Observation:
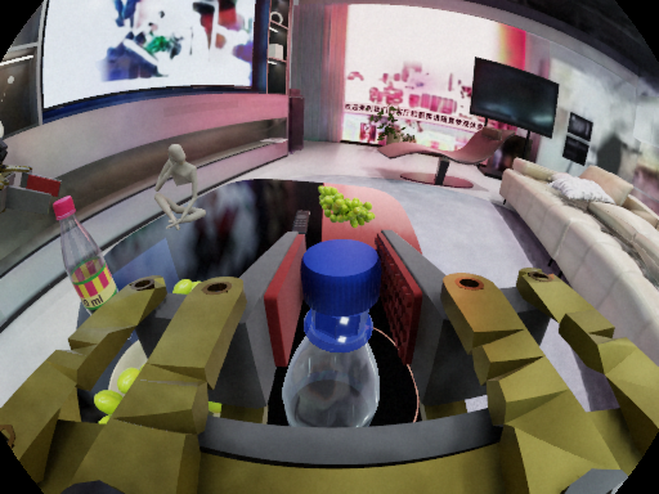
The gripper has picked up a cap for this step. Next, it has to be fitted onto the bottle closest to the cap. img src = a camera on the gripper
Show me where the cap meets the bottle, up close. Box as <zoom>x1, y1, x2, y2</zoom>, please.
<zoom>260, 230, 400, 370</zoom>
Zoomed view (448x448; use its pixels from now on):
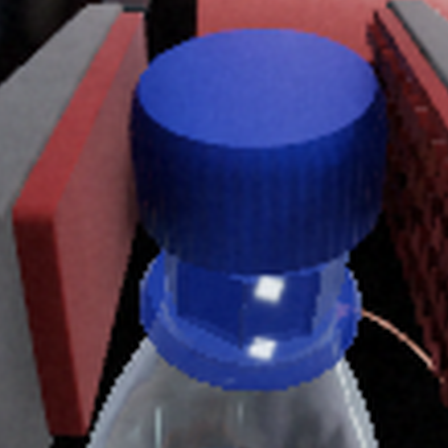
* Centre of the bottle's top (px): [258, 215]
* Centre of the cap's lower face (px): [259, 193]
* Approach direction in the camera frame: [-0.04, 0.86, 0.51]
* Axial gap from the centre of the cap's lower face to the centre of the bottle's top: 6.2 mm

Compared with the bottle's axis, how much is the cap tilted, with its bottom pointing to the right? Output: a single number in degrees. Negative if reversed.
5.1

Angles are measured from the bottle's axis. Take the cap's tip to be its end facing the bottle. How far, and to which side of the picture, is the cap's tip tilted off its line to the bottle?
5.1° to the right

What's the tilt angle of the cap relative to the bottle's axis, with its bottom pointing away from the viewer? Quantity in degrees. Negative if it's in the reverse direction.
-3.0

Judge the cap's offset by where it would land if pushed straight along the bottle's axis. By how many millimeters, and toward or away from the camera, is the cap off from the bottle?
2.9 mm toward the camera.

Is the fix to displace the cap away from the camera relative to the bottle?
Yes
